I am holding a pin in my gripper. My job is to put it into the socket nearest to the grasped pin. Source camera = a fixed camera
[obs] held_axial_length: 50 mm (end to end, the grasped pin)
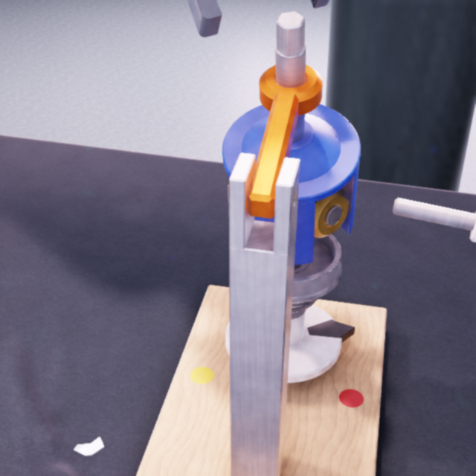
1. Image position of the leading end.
(393, 205)

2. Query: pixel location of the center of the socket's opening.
(294, 195)

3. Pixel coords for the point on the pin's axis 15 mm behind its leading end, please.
(436, 214)

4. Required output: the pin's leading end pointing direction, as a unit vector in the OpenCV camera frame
[-0.96, -0.22, 0.18]

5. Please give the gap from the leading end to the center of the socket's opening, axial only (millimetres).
35.1

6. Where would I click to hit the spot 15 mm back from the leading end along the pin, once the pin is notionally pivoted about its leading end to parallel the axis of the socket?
(437, 210)

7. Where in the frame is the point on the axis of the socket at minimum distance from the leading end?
(393, 207)

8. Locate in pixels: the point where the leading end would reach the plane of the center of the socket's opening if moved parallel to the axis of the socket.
(295, 194)

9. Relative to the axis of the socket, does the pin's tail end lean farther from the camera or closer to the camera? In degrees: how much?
1° closer

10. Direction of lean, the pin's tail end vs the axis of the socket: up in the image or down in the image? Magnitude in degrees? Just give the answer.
5° down

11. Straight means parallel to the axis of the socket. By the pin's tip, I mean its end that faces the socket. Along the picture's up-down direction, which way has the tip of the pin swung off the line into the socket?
Upward

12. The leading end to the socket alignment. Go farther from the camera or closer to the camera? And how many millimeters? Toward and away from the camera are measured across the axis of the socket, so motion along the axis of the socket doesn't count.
Can't tell exactly from this view: somewhere between 4.0 mm closer and 11.0 mm farther. I'd look again from closer, or from another side.
